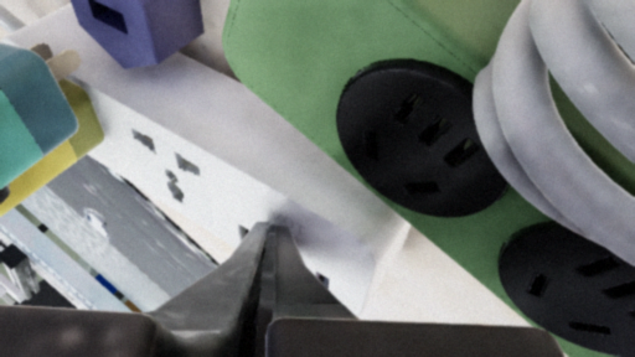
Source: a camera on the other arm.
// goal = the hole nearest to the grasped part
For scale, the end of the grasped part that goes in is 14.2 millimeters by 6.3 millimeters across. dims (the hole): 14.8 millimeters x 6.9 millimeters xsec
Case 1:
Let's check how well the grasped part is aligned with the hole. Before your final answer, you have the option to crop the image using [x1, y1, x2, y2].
[0, 0, 190, 190]
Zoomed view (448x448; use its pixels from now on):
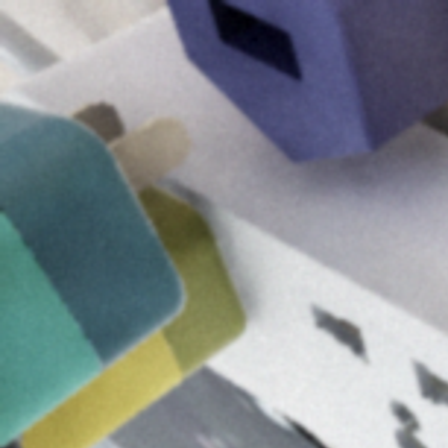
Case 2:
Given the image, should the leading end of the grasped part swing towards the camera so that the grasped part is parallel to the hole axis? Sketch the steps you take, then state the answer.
If it were straight, the grasped part would be seen about 68° from end-on
It's seen about 63° from end-on
Its rear end leans 68 - 63 = 5° towards the camera, so its leading end points away from the camera
Answer: yes
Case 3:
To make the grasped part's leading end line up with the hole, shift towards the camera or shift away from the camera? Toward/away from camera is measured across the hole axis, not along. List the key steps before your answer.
Leading end at (150, 123), hole at (254, 37)
Gap along the axis ≈ 13.8 mm
Pushed straight in, it lands at (236, 73)
Its miss has a component of 34.8 px away from the camera
Scale that way ≈ 3.61 px/mm
Offset = 34.8 / 3.61 = 9.6 mm
Answer: towards
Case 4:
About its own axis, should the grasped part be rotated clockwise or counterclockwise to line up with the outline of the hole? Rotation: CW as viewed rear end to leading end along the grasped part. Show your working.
Across its leading end, its midline runs from (140, 103) to (159, 141)
Matched to the hole, that would run from (143, 104) to (156, 140)
So it's rolled about 12° counterclockwise
Answer: clockwise
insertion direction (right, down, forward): [0.54, -0.63, 0.56]
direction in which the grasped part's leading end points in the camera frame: [0.46, -0.64, 0.61]
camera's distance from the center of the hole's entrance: 16.3 cm
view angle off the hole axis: 62°
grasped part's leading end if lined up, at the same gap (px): (163, 88)
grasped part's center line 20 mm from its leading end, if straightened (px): (6, 205)
